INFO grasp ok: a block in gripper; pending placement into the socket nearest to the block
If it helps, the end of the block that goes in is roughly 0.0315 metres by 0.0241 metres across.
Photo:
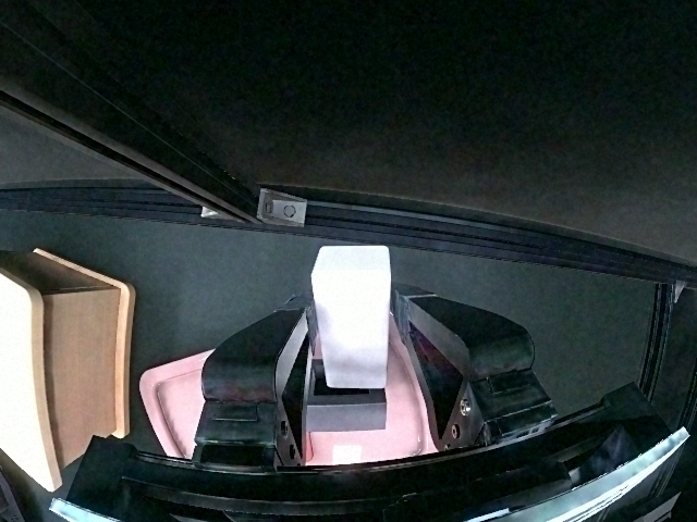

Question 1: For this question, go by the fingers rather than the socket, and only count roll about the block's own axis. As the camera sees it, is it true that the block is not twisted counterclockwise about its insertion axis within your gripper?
Yes
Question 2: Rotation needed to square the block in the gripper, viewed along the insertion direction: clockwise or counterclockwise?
Counterclockwise
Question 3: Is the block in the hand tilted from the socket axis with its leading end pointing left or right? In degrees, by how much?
right, 1°
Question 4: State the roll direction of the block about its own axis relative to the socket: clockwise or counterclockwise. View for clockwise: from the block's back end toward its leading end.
clockwise
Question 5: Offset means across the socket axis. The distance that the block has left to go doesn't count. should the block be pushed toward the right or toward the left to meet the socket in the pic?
toward the left
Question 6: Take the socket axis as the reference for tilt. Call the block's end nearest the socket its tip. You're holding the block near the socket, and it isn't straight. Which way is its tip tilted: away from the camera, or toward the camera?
away
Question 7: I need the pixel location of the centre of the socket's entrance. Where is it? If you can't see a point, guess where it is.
[340, 379]
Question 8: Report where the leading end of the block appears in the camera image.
[357, 372]
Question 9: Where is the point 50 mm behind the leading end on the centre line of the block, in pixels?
[354, 300]
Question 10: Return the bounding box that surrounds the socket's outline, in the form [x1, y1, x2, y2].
[310, 363, 370, 395]
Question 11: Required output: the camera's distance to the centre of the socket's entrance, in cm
18.0 cm
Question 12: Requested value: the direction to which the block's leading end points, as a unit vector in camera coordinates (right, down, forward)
[0.05, 0.87, 0.49]
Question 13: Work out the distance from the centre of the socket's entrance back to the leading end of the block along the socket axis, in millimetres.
4.5 mm
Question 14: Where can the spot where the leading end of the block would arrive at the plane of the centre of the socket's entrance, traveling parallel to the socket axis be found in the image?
[357, 378]
